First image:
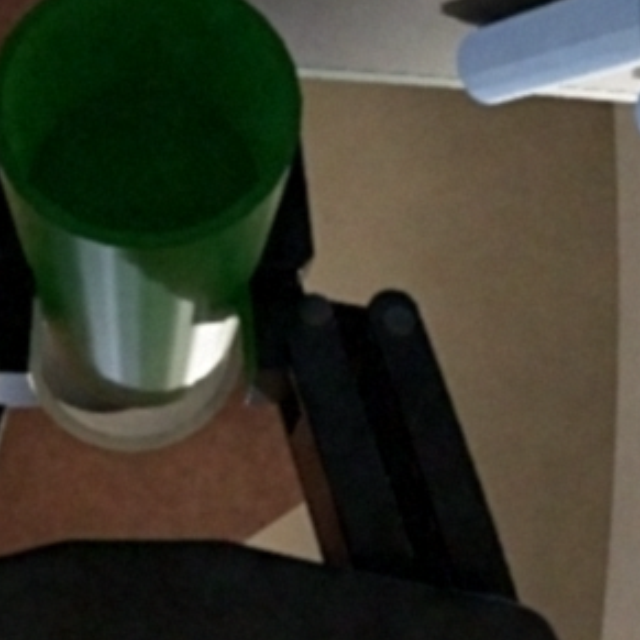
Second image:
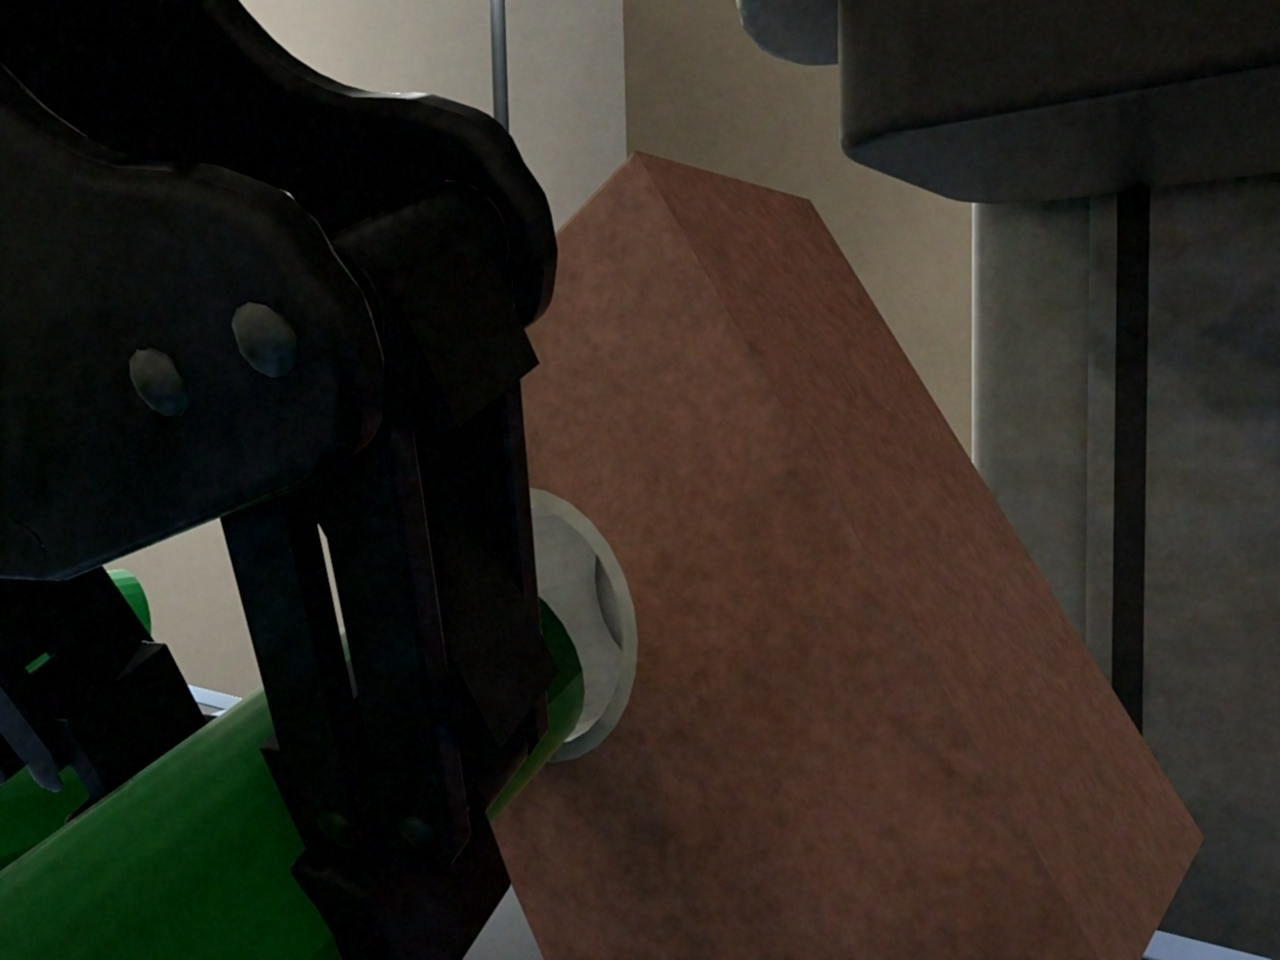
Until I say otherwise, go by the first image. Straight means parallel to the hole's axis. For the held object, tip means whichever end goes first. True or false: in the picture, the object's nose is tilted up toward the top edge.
False

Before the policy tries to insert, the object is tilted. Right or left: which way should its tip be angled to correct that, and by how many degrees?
Left, 9 degrees

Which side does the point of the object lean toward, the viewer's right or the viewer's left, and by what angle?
The viewer's right, 9°

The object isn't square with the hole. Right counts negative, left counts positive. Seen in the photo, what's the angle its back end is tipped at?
9°

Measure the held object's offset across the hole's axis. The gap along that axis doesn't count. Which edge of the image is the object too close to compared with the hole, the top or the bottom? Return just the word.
top

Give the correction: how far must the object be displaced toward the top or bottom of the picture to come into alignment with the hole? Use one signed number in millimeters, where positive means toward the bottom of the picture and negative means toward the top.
+3 mm
